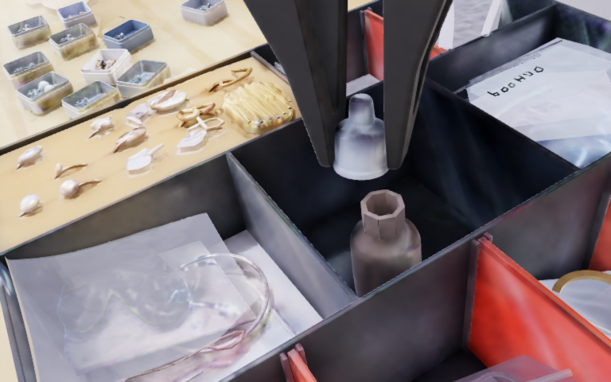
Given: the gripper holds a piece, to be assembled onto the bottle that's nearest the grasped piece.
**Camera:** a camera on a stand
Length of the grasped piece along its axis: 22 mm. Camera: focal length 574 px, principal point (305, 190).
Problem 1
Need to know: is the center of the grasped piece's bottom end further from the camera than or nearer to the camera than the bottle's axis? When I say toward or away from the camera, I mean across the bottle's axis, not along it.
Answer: further
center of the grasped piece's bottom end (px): (361, 166)
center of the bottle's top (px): (382, 204)
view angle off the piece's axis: 62°
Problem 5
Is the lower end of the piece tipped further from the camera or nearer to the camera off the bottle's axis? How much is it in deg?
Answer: 11° nearer
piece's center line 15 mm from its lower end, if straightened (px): (357, 125)
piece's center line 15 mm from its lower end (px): (360, 119)
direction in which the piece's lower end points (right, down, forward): [0.05, 0.86, 0.51]
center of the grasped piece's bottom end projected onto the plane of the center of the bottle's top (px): (362, 182)
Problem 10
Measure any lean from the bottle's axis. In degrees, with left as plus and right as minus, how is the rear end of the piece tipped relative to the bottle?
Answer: -4°
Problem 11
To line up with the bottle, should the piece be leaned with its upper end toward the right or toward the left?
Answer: Its upper end should be leaned toward the left.
